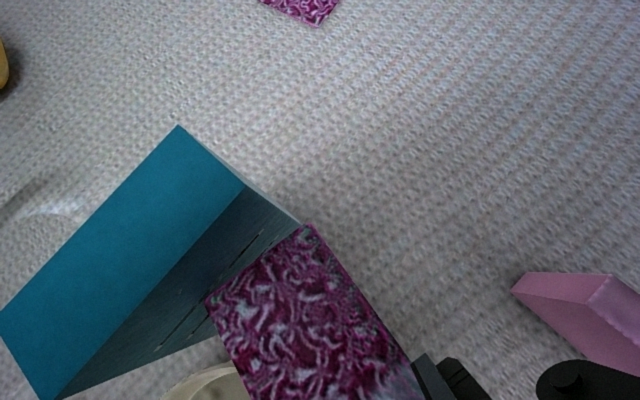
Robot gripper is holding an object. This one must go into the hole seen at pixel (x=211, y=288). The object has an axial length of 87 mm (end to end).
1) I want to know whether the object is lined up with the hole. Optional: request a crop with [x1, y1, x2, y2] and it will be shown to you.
[80, 10, 470, 400]
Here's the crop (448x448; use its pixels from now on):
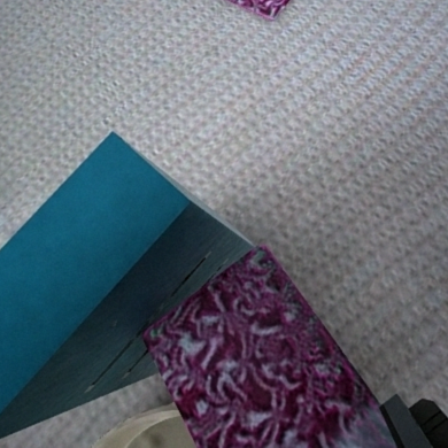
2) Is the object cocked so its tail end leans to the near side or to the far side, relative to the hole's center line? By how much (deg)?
2° to the near side
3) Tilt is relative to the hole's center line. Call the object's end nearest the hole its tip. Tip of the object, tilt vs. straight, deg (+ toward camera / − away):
-2°
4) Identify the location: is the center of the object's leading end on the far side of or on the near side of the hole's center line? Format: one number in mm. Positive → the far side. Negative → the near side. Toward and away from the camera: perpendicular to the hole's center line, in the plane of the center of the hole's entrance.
-3
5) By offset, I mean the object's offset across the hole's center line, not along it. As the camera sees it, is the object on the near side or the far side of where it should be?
the near side
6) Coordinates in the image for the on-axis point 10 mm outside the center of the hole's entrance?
(168, 339)
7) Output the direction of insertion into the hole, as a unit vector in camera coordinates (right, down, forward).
[-0.74, -0.62, 0.27]
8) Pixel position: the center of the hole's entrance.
(150, 319)
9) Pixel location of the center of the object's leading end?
(202, 287)
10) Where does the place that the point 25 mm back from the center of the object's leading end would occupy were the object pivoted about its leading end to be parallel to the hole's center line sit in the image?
(250, 335)
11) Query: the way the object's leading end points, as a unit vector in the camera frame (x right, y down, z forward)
[-0.56, -0.74, 0.37]
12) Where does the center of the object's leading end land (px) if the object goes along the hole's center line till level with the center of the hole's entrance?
(191, 277)
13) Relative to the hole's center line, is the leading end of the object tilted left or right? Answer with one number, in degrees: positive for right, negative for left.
14
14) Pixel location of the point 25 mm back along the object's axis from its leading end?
(237, 346)
